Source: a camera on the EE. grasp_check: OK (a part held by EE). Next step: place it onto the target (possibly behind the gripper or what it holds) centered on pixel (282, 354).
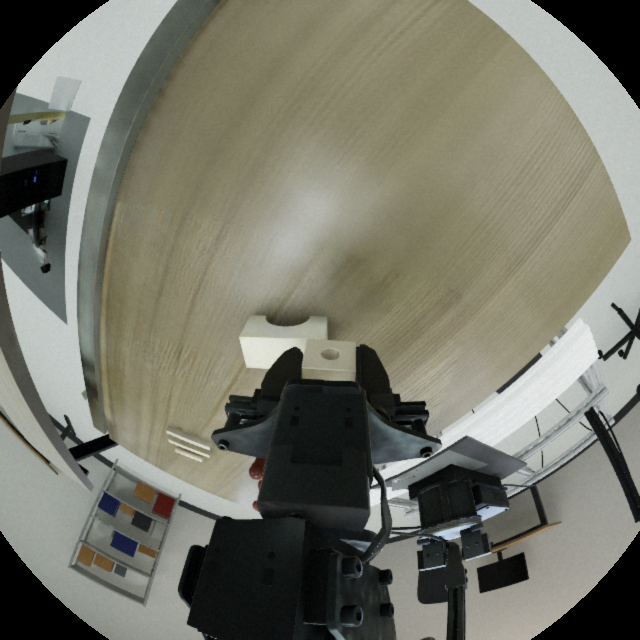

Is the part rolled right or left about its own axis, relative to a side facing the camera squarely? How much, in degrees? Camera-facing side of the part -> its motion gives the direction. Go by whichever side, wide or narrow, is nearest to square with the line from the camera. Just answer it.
0°
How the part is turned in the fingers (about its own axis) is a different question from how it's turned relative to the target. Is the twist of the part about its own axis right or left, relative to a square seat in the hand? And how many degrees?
3° right
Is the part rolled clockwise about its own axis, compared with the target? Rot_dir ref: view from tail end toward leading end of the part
yes
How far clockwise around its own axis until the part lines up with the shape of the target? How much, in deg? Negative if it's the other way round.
-3
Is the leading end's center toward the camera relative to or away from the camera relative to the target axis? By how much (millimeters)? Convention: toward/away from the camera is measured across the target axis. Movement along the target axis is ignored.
14.9 mm toward
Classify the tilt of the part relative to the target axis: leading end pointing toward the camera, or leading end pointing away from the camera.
away
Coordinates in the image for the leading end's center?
(330, 357)
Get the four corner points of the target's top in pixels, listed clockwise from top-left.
(238, 336), (325, 339), (325, 371), (246, 367)
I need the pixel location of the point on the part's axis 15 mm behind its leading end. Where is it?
(329, 372)
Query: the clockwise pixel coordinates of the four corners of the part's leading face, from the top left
(306, 337), (356, 340), (351, 375), (306, 372)
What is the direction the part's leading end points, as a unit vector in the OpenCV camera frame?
[0.07, -0.48, 0.87]
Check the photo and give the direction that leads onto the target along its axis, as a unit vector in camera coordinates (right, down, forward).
[0.07, -0.53, 0.84]
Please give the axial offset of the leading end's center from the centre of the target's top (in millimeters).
11.2
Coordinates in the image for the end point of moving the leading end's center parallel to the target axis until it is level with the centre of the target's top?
(330, 347)
